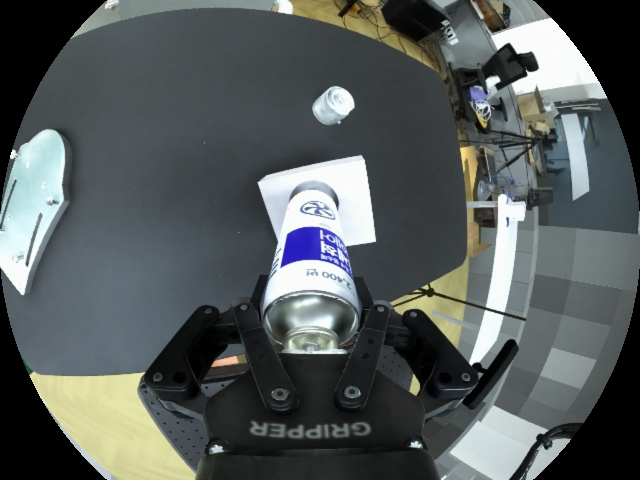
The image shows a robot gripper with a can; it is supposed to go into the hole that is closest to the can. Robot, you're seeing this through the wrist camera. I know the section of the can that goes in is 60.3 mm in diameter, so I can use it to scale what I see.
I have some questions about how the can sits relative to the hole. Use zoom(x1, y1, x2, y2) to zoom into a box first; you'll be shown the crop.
zoom(130, 150, 400, 420)
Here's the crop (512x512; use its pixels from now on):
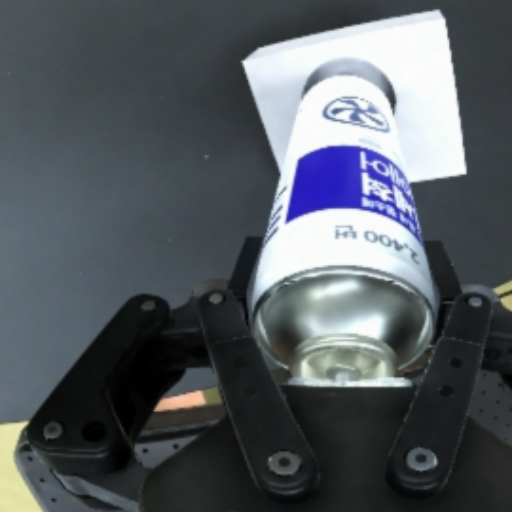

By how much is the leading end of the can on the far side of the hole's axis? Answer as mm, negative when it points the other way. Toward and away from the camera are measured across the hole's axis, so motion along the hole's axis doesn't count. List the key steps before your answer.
Leading end at (345, 117), hole at (348, 103)
Gap along the axis ≈ 4.5 mm
Pushed straight in, it lands at (345, 115)
Its miss has a component of 12.1 px away from the camera
Scale that way ≈ 1.42 px/mm
Offset = 12.1 / 1.42 = 8.5 mm
So: +8.5

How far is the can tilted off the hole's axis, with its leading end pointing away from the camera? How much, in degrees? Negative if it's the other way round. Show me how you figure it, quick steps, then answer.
If it were straight, the can would be seen about 24° from end-on
It's seen about 23° from end-on
Its rear end leans 24 - 23 = 1° towards the camera, so its leading end points away from the camera
So: +1

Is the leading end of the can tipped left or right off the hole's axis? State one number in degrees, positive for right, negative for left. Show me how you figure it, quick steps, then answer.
Leading end at (345, 117)
50 mm back along its center line: (344, 155)
If it were straight, that would be at (334, 155)
The difference has a component of 9.5 px right
At about 1.86 px/mm, that's 9.5 / 1.86 = 5.1 mm
Its rear end leans asin(5.1 / 50) = 6° that way, so its leading end points left
So: -6
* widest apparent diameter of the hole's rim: 95 px
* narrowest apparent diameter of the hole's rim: 87 px
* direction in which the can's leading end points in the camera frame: [-0.03, -0.51, 0.86]
